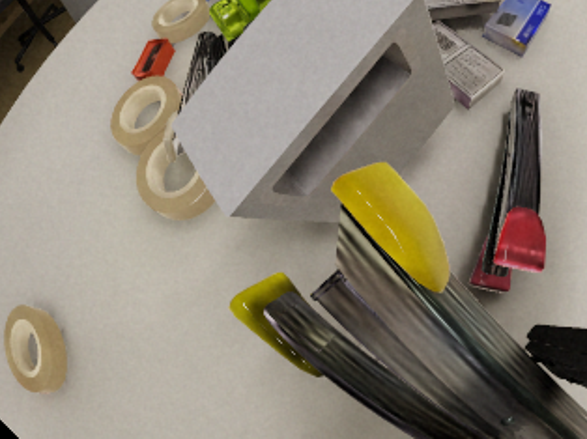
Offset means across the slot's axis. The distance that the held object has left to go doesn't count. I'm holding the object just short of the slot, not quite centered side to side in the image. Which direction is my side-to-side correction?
Rightward.
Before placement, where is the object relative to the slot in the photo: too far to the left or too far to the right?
It's too far to the left.
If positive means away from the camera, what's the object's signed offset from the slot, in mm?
-10.3 mm
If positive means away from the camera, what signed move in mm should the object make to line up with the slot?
+10.3 mm
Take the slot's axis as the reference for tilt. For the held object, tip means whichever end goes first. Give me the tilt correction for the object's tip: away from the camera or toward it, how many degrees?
Away from the camera, 8°
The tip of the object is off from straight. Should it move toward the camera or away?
away
